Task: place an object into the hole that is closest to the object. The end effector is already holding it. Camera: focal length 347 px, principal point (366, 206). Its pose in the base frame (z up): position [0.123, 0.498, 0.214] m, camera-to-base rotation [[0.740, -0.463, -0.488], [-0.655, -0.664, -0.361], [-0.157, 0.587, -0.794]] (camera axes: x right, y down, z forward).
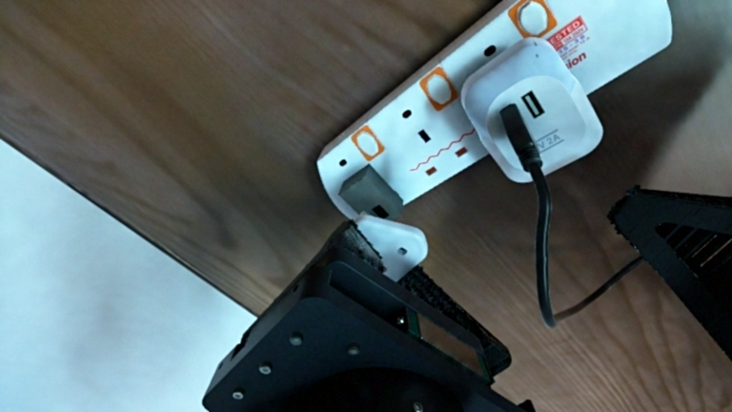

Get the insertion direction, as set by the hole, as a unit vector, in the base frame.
[0.00, 0.00, -1.00]

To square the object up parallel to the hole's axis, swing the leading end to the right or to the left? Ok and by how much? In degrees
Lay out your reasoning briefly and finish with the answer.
Leading end at (367, 214)
10 mm back along its center line: (364, 224)
If it were straight, that would be at (364, 224)
The difference has a component of 0.1 px to the right
At about 1.67 px/mm, that's 0.1 / 1.67 = 0.1 mm
Its rear end leans asin(0.1 / 10) = 1° that way, so its leading end points to the left
So: right, 1 degree

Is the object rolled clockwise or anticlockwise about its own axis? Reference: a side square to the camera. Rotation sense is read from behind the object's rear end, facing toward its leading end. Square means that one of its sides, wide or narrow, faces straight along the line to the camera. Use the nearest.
clockwise

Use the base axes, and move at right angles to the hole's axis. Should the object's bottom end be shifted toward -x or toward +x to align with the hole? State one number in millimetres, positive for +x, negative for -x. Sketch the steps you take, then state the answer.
Move to the right ≈ 8.1 mm, along [0.63, -0.78, 0.00]
Move away from the viewer ≈ 5.1 mm, along [-0.78, -0.63, 0.00]
x: 8.1 × 0.63 + 5.1 × -0.78 = 1.1 mm
So: 1.1

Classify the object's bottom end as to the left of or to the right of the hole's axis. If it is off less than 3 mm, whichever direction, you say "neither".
left

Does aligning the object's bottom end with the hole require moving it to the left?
no

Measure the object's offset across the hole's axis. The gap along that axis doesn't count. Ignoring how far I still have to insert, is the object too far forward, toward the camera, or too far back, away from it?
It's too far forward.

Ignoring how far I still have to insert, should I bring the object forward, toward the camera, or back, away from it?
I should bring it back.

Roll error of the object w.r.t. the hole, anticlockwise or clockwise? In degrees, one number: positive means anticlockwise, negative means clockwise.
15

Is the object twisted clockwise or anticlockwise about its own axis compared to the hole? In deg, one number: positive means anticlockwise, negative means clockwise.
15

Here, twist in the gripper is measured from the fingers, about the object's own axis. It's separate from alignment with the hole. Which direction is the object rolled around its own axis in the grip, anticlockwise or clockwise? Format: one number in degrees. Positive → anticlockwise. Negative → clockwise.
5

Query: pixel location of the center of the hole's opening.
(380, 212)

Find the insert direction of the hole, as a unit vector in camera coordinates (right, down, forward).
[0.16, -0.59, 0.79]

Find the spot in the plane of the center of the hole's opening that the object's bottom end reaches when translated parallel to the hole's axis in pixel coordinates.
(369, 203)

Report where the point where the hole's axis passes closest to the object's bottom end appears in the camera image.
(378, 223)
